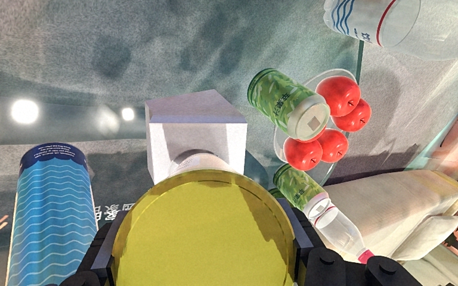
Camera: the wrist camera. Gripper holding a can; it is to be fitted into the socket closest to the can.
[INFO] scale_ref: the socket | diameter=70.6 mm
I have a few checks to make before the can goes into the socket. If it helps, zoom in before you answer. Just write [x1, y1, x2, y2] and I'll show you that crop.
[100, 96, 290, 286]
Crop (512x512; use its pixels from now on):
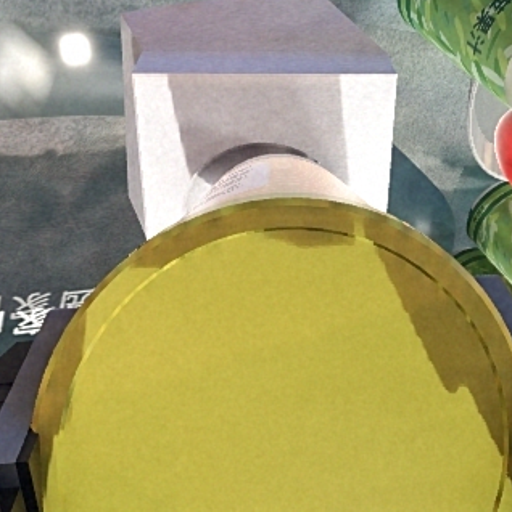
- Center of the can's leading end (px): [278, 233]
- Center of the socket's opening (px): [262, 214]
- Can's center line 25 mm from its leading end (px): [279, 243]
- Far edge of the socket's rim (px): [264, 279]
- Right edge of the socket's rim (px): [341, 211]
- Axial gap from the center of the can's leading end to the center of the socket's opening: 15.5 mm
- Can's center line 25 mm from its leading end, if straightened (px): [279, 268]
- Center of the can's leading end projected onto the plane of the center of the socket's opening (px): [277, 213]
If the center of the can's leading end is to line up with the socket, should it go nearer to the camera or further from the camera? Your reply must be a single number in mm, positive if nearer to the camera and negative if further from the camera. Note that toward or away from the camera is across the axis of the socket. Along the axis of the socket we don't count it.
0.1
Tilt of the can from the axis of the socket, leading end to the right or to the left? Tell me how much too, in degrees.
0.4 deg right
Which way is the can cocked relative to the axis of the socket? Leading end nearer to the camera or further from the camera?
Further
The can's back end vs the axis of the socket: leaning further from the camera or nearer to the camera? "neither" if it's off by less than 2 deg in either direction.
Nearer
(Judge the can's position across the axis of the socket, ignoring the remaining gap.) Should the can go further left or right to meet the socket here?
left
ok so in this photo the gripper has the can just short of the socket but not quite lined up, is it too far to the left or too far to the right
too far to the right
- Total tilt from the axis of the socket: 24.4 deg
